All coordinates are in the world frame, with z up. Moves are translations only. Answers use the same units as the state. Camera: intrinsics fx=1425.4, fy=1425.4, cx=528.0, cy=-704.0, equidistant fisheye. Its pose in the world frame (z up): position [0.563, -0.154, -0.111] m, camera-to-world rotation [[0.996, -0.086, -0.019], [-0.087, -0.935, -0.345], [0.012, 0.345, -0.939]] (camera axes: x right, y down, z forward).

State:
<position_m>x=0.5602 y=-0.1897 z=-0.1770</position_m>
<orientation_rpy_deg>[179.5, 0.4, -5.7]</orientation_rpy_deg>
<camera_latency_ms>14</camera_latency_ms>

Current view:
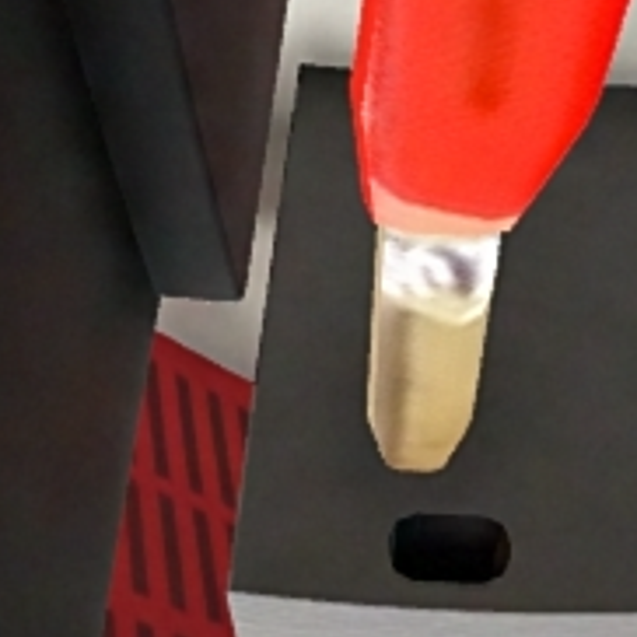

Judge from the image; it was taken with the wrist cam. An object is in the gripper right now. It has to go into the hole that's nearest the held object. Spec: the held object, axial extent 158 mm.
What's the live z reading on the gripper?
-0.1770 m
